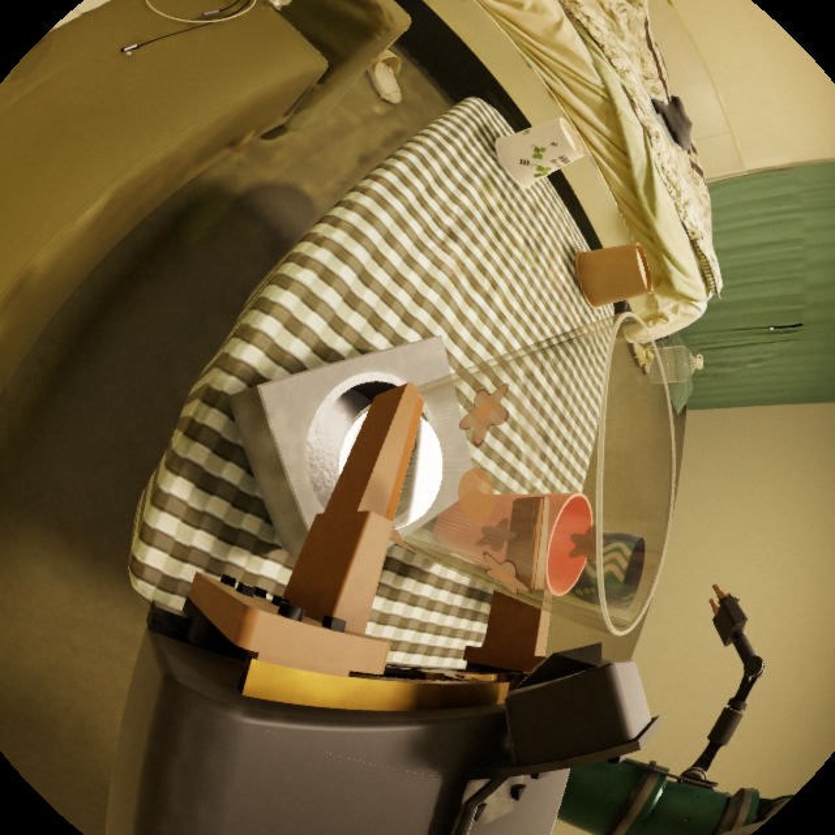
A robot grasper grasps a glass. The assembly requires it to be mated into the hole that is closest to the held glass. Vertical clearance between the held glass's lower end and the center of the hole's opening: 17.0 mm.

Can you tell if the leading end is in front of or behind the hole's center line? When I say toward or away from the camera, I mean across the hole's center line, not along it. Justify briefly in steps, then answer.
Leading end at [393, 466], hole at [380, 453]
Gap along the axis ≈ 17.0 mm
Pushed straight in, it lands at [370, 463]
Its miss has a component of 9.3 px toward the viewer
Scale that way ≈ 1.86 px/mm
Offset = 9.3 / 1.86 = 5.0 mm
=> In front
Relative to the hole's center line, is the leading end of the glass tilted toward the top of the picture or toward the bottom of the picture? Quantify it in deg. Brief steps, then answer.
Leading end at [393, 466]
50 mm back along its center line: [494, 472]
If it were straight, that would be at [494, 479]
The difference has a component of 7.6 px toward the top of the picture
At about 3.31 px/mm, that's 7.6 / 3.31 = 2.3 mm
Its tail end leans asin(2.3 / 50) = 3° that way, so its leading end points toward the bottom of the picture
=> Down, 3 deg
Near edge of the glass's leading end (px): [335, 460]
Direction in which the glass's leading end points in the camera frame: [-0.66, 0.06, 0.75]
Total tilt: 3 deg
